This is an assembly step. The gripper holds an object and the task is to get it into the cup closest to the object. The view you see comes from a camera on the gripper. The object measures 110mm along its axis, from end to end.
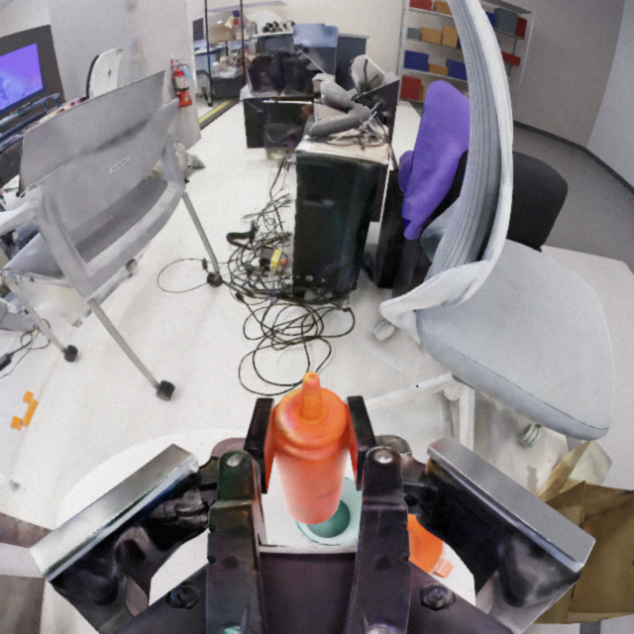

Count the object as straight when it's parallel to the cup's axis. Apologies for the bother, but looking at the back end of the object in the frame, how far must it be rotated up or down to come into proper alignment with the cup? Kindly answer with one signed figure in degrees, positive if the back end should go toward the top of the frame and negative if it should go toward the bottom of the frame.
-10°
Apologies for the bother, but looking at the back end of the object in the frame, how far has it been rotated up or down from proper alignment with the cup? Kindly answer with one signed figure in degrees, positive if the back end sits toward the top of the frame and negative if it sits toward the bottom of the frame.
+10°
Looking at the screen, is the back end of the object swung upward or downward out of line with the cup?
upward
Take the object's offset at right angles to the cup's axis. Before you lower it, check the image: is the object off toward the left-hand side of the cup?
Yes
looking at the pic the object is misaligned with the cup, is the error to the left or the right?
to the left
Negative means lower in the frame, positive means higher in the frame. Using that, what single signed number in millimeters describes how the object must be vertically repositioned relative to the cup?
-6.7 mm
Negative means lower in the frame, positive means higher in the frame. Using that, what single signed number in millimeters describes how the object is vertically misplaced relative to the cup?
+6.7 mm
